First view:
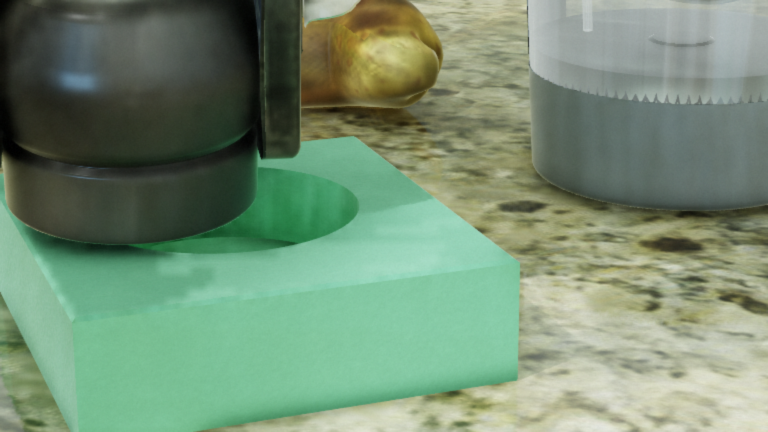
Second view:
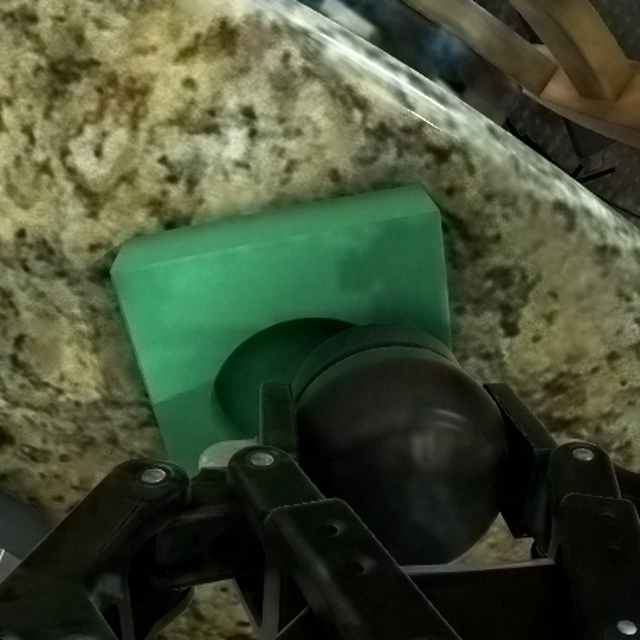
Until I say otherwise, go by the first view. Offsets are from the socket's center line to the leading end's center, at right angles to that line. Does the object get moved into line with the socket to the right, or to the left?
right
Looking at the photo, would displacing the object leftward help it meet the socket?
No
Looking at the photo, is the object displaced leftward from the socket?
Yes
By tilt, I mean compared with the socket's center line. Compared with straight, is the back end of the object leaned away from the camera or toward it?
Toward the camera
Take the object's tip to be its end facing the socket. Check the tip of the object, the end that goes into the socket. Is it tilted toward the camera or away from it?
Away from it
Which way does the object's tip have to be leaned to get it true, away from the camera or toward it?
Toward
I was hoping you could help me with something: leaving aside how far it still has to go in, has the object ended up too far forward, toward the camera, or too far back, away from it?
forward
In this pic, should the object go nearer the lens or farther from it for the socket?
Farther
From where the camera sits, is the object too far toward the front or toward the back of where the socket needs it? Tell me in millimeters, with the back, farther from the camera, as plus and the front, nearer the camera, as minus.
-4.1 mm
